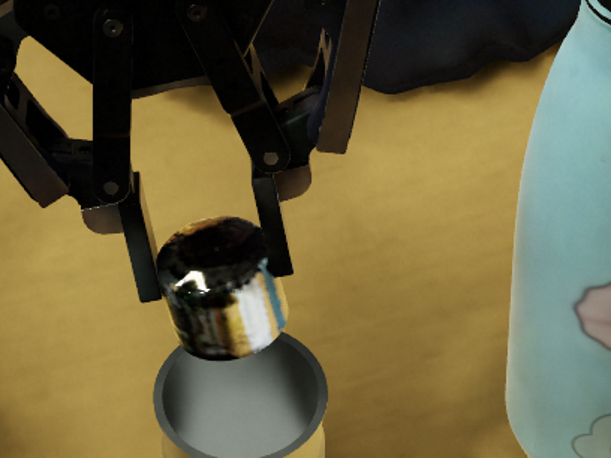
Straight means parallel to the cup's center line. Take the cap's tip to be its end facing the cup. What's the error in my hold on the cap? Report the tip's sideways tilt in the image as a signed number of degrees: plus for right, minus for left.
10°

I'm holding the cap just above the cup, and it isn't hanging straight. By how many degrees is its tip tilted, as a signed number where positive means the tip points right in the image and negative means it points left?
10°

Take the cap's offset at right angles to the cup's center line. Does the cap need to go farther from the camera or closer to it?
Closer to the camera, by 6.3 mm.

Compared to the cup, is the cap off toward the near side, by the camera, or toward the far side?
Toward the far side, 6.3 mm.

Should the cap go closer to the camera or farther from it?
Closer

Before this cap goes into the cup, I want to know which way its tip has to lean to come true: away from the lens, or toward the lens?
Away from the lens

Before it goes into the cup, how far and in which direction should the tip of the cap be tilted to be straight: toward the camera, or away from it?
12° away from the camera

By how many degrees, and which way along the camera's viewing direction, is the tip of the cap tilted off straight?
12° toward the camera

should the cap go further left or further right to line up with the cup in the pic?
further right
